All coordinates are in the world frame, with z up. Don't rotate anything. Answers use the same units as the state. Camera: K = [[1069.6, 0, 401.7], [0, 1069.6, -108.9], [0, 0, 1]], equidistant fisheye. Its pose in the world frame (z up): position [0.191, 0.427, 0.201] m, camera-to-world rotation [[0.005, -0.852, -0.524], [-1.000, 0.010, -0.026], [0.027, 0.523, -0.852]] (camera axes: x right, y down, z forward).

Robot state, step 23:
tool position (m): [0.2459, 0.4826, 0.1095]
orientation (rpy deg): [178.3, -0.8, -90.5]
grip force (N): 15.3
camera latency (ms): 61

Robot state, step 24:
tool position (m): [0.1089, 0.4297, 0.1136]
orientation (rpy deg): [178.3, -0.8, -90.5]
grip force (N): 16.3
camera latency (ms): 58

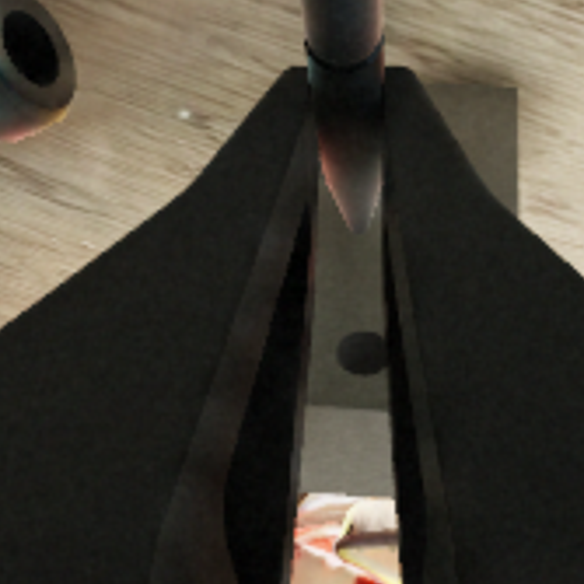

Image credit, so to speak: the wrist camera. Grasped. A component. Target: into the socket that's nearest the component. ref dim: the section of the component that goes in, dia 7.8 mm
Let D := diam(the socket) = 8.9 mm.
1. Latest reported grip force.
16.3 N
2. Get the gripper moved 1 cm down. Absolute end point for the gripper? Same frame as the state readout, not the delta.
[0.1089, 0.4297, 0.1036]
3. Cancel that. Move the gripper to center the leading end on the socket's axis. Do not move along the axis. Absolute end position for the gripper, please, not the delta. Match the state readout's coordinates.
[0.1089, 0.4297, 0.1135]
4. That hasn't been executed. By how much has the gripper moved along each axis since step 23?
[-0.1370, -0.0529, 0.0041]
